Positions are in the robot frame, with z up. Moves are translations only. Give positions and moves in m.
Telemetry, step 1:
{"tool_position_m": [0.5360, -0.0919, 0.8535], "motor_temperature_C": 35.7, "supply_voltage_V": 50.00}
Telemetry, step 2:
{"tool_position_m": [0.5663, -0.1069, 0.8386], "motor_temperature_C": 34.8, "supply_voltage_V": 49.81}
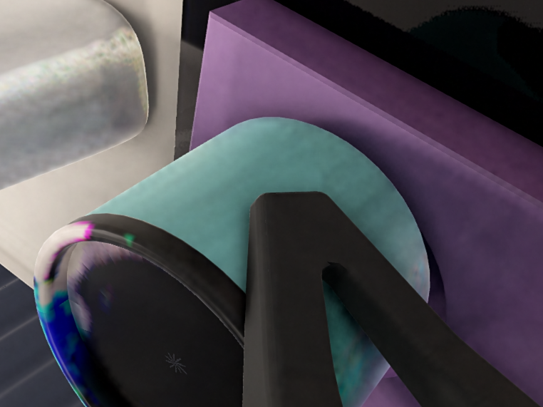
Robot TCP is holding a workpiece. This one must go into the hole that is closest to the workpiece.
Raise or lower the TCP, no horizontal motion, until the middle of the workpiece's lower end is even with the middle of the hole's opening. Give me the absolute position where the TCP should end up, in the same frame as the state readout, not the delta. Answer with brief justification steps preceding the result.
Now at [0.5663, -0.1069, 0.8386]
Move by [0.0000, 0.0000, -0.0061]
x: 0.5663 + 0.0000 = 0.5663
y: -0.1069 + 0.0000 = -0.1069
z: 0.8386 - 0.0061 = 0.8325
Answer: [0.5663, -0.1069, 0.8325]
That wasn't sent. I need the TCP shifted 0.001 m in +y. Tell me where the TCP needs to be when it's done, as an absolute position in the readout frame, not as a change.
[0.5663, -0.1059, 0.8386]
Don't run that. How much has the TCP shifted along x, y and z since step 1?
[0.0303, -0.0150, -0.0149]
